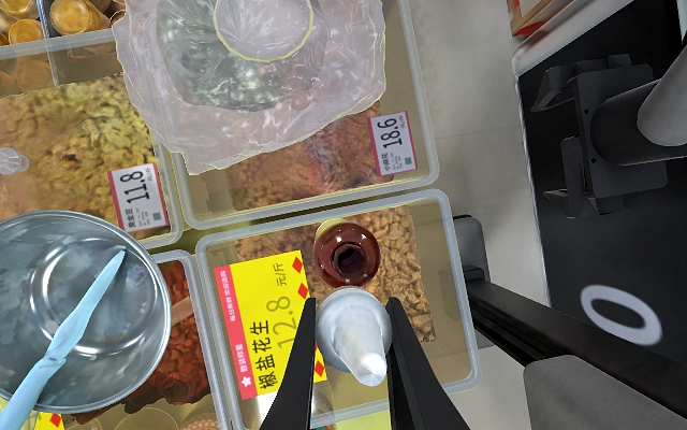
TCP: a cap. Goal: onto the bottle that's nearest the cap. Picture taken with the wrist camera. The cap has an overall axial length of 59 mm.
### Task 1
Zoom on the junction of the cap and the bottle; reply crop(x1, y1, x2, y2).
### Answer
crop(210, 180, 460, 430)
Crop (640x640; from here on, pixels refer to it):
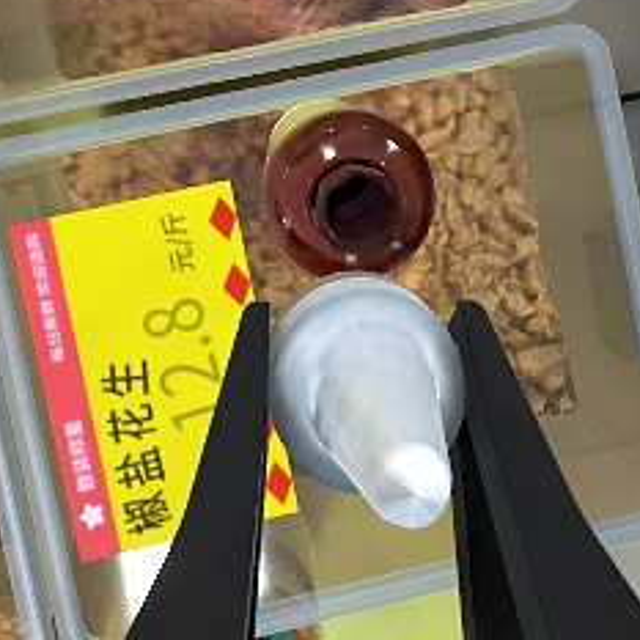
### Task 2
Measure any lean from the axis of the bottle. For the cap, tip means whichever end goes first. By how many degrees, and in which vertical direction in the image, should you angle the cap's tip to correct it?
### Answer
7° up
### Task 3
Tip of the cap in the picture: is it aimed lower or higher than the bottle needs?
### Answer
lower
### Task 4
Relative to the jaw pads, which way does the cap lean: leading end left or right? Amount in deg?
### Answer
1° left
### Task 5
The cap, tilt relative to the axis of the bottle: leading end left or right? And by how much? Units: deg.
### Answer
1° left
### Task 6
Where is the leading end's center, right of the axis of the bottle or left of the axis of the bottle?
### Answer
Left
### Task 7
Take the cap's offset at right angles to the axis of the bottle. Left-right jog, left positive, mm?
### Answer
-8.9 mm
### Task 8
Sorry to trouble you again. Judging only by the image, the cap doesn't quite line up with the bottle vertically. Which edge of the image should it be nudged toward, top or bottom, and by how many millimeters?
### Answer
Top, 9.5 mm
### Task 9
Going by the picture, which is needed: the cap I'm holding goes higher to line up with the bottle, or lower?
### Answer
higher
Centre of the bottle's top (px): x=361, y=214
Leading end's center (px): x=354, y=360
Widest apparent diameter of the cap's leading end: 184 px
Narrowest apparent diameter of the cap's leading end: 176 px
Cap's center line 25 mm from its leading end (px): x=373, y=401
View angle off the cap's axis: 13°
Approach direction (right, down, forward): [-0.07, -0.02, 1.00]
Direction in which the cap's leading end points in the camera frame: [-0.08, 0.10, 0.99]
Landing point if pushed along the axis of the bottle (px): x=325, y=252
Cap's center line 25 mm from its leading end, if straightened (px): x=371, y=424
